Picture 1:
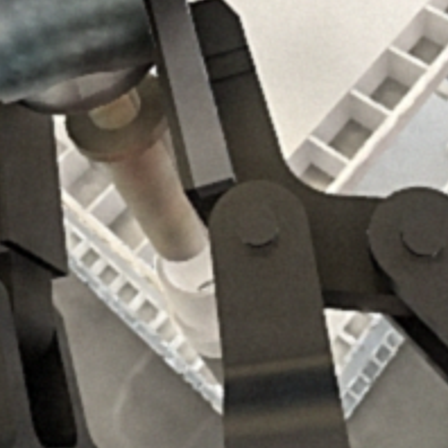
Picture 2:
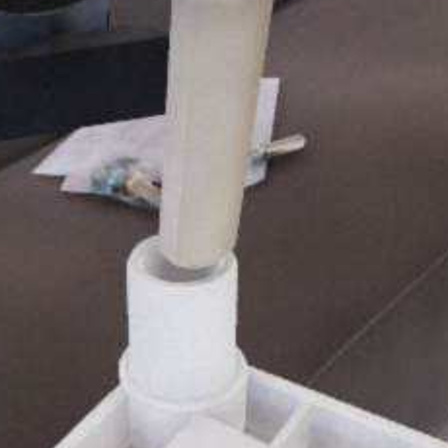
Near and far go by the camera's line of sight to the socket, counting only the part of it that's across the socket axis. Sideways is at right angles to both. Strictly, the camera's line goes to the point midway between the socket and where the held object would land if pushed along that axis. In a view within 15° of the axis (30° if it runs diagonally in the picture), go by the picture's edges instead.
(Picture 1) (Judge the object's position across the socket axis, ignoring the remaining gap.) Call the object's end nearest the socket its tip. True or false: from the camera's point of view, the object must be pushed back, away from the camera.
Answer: False
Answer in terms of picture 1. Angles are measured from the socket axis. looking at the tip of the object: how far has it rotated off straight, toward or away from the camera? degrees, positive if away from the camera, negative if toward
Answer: -5°
